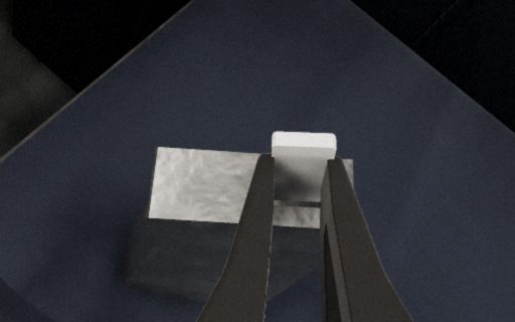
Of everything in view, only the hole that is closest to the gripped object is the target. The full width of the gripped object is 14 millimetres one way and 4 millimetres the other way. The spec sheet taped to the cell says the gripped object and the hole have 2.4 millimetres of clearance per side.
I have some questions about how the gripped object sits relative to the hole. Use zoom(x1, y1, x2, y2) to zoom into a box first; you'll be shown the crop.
zoom(190, 110, 340, 260)
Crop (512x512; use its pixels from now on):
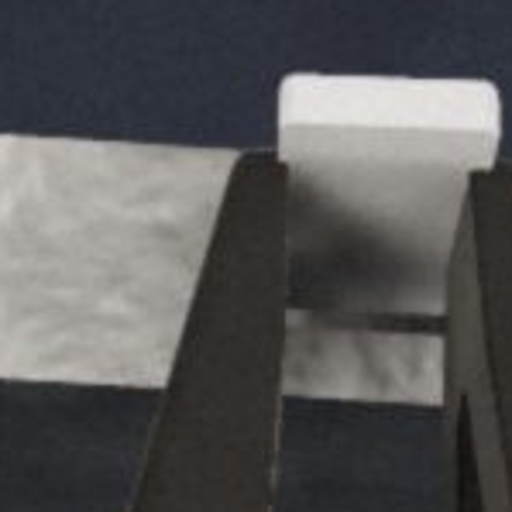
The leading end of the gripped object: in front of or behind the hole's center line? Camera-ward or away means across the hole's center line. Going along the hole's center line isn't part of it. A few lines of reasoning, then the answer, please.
Leading end at (364, 288), hole at (354, 276)
Gap along the axis ≈ 2.1 mm
Pushed straight in, it lands at (361, 297)
Its miss has a component of 17.4 px toward the viewer
Scale that way ≈ 11.94 px/mm
Offset = 17.4 / 11.94 = 1.5 mm
So: In front
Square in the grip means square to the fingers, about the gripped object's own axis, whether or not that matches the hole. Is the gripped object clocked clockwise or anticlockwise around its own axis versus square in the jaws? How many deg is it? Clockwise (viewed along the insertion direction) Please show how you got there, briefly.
Across its leading end, its midline runs from (273, 284) to (455, 291)
Square in the fingers, that would run from (273, 285) to (455, 290)
So it's rolled about 1° clockwise
So: Clockwise, 1 deg
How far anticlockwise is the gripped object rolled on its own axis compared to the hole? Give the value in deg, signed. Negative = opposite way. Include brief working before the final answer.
Across its leading end, its midline runs from (273, 284) to (455, 291)
Matched to the hole, that would run from (273, 284) to (455, 291)
So it's rolled about 0°
So: 0
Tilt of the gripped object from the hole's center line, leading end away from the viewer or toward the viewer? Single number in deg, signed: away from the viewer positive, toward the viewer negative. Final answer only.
-4
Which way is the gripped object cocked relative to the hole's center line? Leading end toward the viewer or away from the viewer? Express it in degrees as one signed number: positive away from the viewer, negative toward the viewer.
-4
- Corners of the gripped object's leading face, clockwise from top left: (274, 261), (455, 268), (456, 315), (272, 308)
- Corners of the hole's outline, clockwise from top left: (237, 216), (474, 231), (474, 337), (231, 322)
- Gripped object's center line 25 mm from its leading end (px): (386, 123)
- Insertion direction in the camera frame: [-0.05, 0.40, 0.92]
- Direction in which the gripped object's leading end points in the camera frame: [0.00, 0.48, 0.88]
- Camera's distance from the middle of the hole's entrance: 14.6 cm
